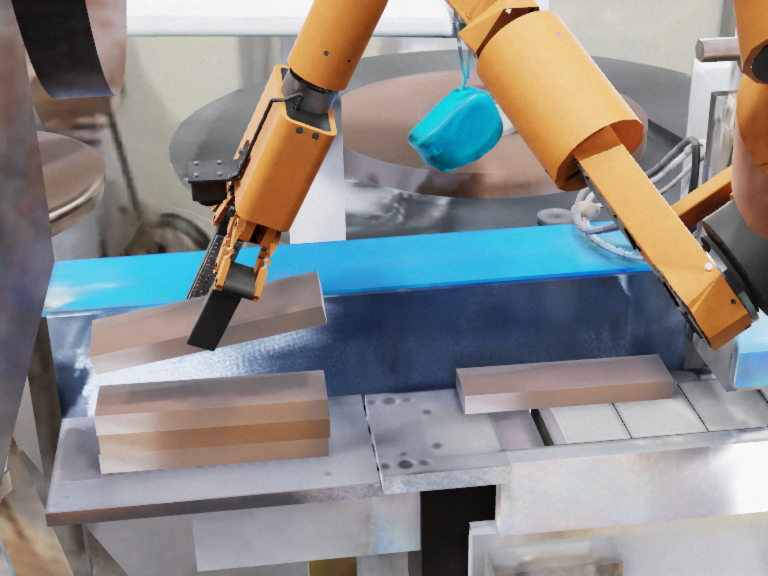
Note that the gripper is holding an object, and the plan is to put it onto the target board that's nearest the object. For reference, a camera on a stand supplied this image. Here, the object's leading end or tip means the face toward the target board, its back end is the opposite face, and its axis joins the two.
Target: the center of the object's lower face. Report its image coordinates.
(211, 330)
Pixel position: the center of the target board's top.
(212, 392)
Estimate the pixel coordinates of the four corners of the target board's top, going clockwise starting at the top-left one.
(99, 385), (324, 369), (328, 399), (93, 416)
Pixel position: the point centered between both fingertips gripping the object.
(199, 323)
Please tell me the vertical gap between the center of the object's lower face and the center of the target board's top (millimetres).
51.5 mm
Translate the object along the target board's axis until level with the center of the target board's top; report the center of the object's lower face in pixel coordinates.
(216, 389)
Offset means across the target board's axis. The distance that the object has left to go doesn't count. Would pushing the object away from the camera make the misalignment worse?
Yes
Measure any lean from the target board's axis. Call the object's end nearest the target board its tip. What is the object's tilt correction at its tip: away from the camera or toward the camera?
The tip needs 9° toward the camera.
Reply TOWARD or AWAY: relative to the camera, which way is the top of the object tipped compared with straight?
TOWARD
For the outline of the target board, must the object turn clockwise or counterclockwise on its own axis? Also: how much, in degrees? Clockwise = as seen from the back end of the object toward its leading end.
0°
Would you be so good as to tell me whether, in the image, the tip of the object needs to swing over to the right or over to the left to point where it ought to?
It needs to swing 11° over to the left.
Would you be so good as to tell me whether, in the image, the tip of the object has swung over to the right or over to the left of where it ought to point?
It has swung 11° over to the right.
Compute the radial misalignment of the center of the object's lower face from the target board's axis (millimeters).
4.8 mm
